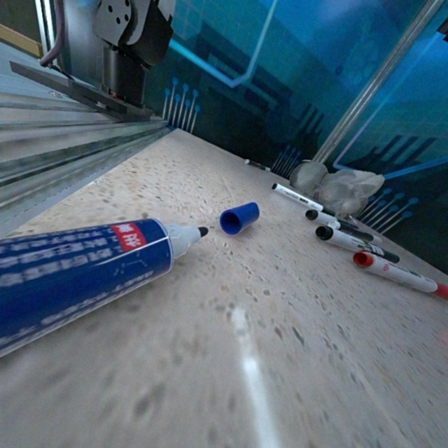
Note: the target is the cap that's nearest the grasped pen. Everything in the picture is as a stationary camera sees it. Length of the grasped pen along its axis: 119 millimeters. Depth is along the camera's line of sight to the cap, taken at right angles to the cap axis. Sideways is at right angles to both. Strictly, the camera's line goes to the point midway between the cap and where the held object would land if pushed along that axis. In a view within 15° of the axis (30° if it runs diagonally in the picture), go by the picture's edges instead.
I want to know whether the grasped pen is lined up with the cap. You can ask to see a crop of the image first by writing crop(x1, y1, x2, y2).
crop(150, 180, 280, 310)
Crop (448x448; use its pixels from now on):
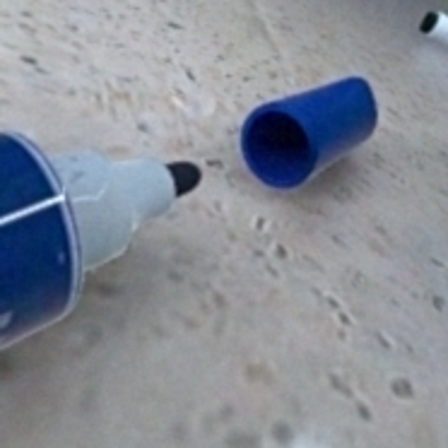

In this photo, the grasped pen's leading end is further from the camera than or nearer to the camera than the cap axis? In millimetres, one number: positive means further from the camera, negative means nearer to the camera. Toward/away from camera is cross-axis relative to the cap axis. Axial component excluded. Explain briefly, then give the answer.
Leading end at [198, 172], cap at [276, 146]
Gap along the axis ≈ 22.7 mm
Pushed straight in, it lands at [280, 136]
Its miss has a component of 7.6 px nearer to the camera
Scale that way ≈ 4.93 px/mm
Offset = 7.6 / 4.93 = 1.5 mm
Final answer: -1.5

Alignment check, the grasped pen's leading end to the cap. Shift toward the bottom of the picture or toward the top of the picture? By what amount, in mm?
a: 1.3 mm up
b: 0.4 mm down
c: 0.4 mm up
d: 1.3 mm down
d
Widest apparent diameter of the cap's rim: 72 px
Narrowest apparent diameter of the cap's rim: 61 px
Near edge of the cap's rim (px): [305, 133]
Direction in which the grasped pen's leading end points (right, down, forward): [0.59, -0.18, 0.78]
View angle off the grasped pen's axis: 46°
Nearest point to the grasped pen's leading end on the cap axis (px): [194, 185]
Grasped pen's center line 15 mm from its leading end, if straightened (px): [112, 210]
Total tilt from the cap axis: 6°
